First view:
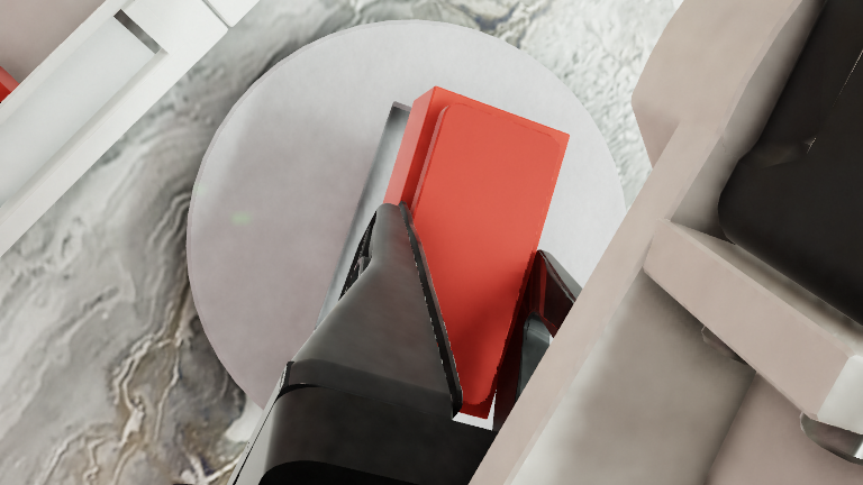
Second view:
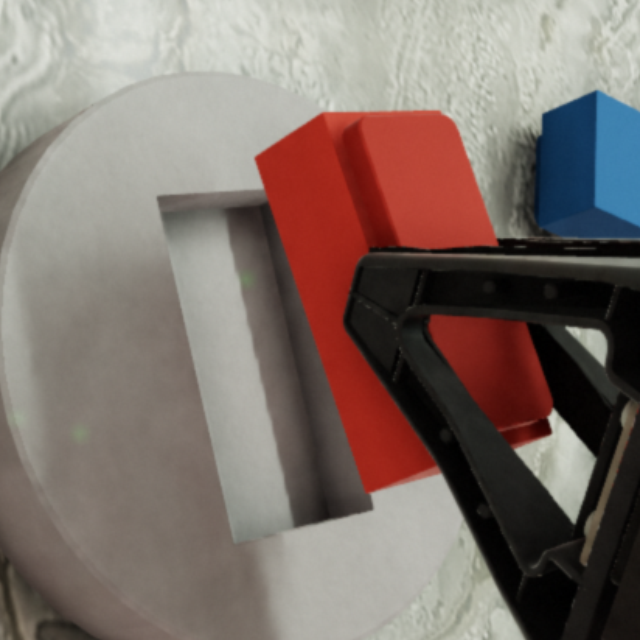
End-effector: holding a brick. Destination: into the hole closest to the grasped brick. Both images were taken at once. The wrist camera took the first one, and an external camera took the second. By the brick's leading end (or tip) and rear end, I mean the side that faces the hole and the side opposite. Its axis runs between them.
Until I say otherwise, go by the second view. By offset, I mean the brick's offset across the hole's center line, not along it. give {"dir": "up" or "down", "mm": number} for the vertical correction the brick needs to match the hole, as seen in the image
{"dir": "down", "mm": 1.7}

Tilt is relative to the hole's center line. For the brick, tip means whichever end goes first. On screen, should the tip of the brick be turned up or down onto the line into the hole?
up

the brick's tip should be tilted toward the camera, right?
no

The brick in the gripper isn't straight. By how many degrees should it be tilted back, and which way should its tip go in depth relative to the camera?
5°, tip away from the camera

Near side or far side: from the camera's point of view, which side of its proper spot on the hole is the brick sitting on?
Far side
